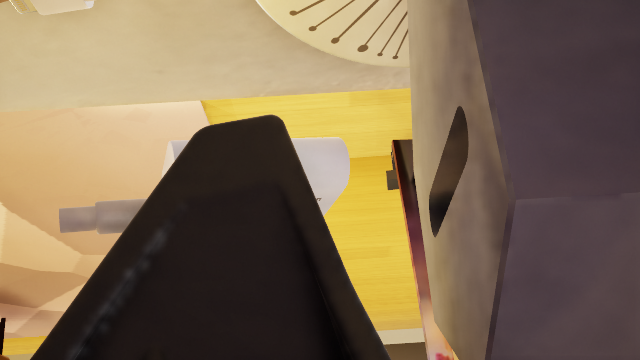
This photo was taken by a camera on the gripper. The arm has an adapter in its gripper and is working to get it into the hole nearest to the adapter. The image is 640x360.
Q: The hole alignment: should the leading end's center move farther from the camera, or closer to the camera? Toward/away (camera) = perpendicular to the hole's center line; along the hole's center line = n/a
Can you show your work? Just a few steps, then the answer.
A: Leading end at (311, 204), hole at (445, 180)
Gap along the axis ≈ 23.6 mm
Pushed straight in, it lands at (444, 196)
Its miss has a component of 2.2 px farther from the camera
Scale that way ≈ 1.16 px/mm
Offset = 2.2 / 1.16 = 1.9 mm
So: Closer
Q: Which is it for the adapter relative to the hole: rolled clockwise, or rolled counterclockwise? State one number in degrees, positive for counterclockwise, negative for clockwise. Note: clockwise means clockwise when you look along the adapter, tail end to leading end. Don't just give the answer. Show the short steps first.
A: Across its leading end, its midline runs from (306, 182) to (316, 226)
Matched to the hole, that would run from (306, 182) to (316, 226)
So it's rolled about 0°
So: 0
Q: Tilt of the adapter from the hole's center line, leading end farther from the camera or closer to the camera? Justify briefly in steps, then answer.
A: If it were straight, the adapter would be seen about 91° from end-on
It's seen about 69° from end-on
Its tail end leans 91 - 69 = 22° closer to the camera, so its leading end points farther from the camera
So: Farther
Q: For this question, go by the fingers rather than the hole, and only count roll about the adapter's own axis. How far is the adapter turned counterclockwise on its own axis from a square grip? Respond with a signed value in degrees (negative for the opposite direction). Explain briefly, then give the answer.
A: Across its leading end, its midline runs from (306, 182) to (316, 226)
Square in the fingers, that would run from (306, 182) to (316, 226)
So it's rolled about 0°
So: 0
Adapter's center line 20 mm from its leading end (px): (198, 211)
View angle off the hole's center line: 78 degrees
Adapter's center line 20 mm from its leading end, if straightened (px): (199, 210)
